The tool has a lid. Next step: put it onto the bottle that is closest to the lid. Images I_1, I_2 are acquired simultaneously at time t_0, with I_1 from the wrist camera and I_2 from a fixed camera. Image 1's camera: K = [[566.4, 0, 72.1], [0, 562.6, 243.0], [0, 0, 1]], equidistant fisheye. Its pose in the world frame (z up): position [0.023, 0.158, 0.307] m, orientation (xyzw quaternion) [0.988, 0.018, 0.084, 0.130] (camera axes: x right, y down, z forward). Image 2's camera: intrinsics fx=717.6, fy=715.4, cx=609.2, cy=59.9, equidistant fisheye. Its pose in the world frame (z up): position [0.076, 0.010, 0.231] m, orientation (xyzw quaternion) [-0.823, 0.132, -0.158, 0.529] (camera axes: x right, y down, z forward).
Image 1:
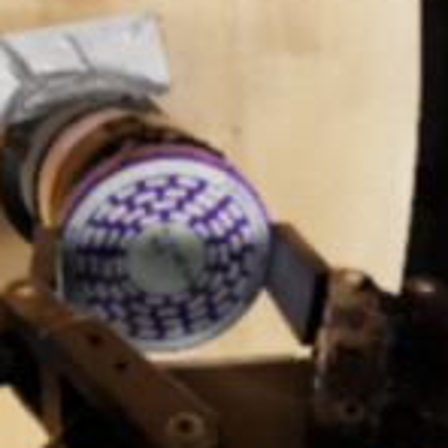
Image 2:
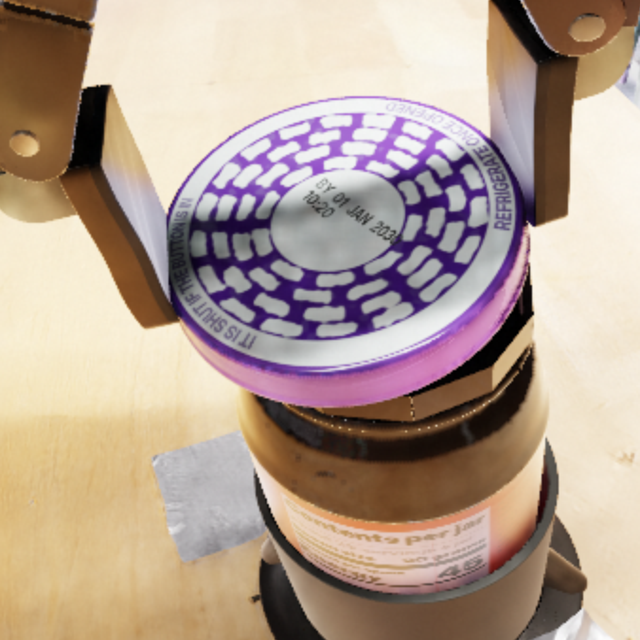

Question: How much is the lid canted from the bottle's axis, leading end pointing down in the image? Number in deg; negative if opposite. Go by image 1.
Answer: -9
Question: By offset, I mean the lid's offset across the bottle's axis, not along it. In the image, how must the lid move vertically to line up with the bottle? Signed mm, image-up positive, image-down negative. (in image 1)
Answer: +3.6 mm
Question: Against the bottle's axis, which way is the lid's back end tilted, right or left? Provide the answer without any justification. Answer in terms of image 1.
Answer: left
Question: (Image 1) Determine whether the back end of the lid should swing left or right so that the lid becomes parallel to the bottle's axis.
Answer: right
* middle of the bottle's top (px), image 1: (171, 227)
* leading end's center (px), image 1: (162, 250)
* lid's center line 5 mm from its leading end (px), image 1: (164, 257)
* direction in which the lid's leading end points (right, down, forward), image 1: [-0.02, -0.41, 0.91]
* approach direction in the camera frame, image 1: [-0.16, -0.26, 0.95]
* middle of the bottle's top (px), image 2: (383, 280)
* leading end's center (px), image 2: (344, 244)
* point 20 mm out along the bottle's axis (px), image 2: (378, 197)
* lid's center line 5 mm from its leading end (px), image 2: (339, 225)
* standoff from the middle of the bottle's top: 13.2 mm
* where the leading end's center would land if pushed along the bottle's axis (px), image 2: (350, 297)
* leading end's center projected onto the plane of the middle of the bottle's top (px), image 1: (149, 239)
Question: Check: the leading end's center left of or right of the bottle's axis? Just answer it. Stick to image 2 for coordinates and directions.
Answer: left
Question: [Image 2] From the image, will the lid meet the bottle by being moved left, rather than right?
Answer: No
